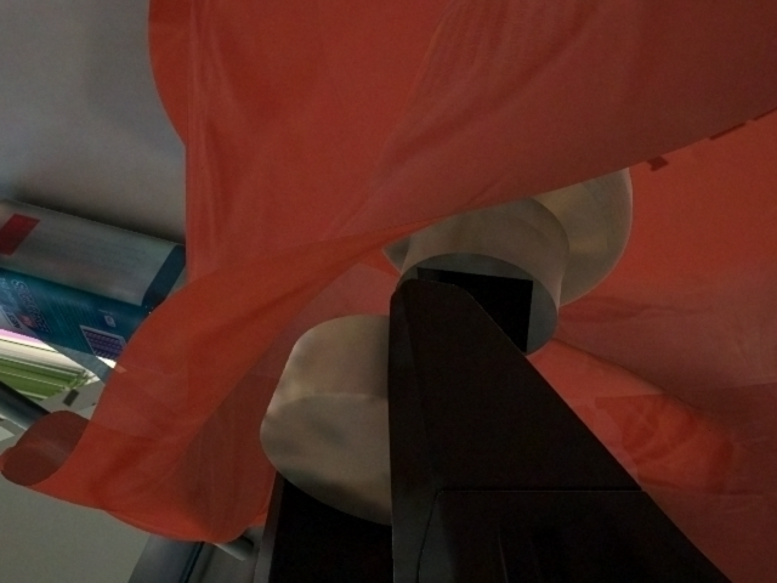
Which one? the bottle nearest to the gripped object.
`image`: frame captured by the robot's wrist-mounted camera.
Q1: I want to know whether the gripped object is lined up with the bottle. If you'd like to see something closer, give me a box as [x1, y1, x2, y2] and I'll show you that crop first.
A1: [190, 90, 590, 490]
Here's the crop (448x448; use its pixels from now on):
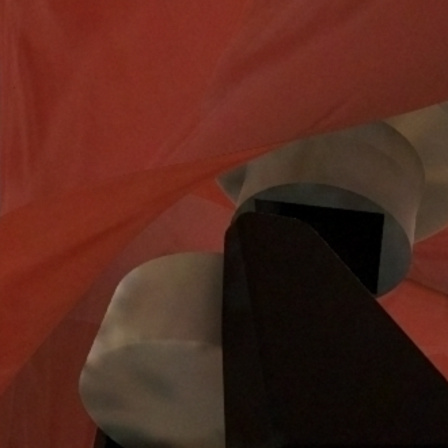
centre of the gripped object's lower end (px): x=239, y=341
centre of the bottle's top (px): x=317, y=249
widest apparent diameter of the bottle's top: 185 px
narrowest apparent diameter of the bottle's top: 118 px
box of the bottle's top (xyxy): [229, 183, 412, 305]
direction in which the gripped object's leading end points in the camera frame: [0.23, -0.72, 0.66]
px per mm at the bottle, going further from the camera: 3.8
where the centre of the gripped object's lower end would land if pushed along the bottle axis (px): x=271, y=225
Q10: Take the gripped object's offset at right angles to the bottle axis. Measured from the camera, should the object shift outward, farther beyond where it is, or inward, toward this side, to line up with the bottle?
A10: Outward
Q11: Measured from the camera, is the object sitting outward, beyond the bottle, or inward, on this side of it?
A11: Inward
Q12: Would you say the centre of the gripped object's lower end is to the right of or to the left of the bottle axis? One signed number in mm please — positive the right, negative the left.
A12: -9
